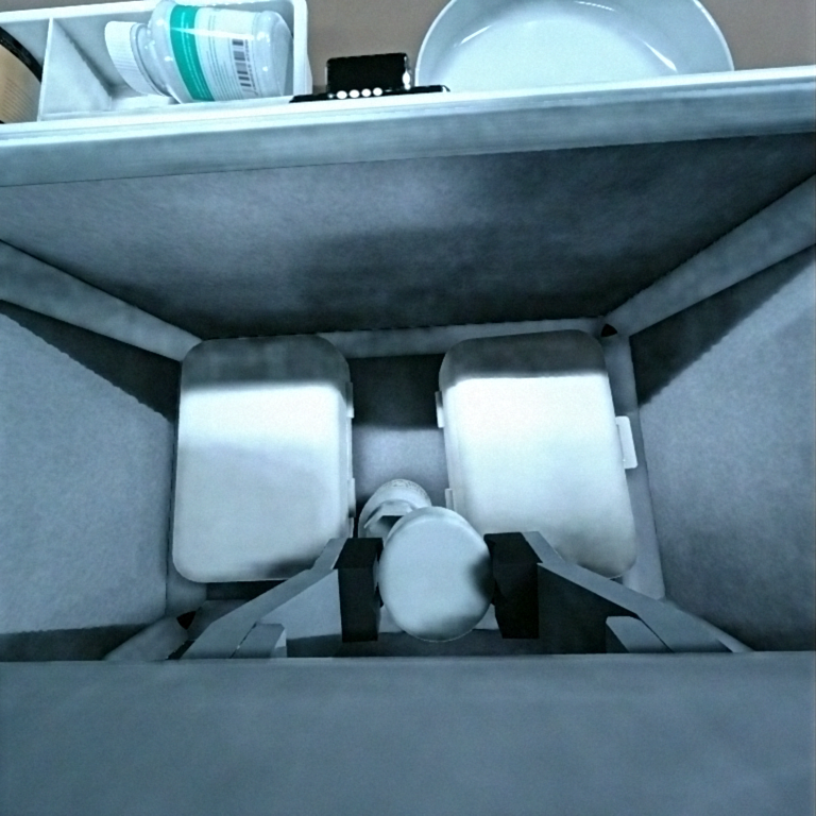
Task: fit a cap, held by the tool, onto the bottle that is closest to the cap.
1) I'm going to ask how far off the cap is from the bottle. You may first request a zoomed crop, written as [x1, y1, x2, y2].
[300, 460, 510, 670]
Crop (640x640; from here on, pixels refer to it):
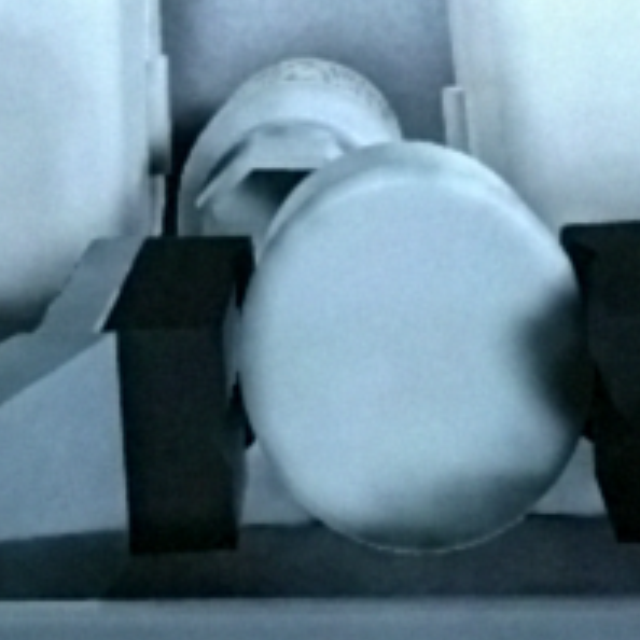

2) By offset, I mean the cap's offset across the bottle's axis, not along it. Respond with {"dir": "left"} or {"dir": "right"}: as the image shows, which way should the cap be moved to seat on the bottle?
{"dir": "left"}

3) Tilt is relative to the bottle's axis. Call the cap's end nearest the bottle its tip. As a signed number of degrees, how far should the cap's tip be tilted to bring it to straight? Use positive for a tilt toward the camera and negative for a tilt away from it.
+4°

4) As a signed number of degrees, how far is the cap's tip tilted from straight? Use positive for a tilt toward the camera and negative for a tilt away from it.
-4°

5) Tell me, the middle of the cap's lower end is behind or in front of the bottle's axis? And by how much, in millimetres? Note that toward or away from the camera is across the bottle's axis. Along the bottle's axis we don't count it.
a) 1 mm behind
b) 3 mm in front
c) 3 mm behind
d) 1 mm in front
b

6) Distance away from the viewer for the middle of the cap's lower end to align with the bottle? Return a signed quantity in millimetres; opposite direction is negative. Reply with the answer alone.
3
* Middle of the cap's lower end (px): (405, 298)
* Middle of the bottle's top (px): (285, 255)
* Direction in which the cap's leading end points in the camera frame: [0.02, 0.19, 0.98]
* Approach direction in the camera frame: [0.03, 0.12, 0.99]
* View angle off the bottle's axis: 19°
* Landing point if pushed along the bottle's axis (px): (396, 239)
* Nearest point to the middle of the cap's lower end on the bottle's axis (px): (271, 318)
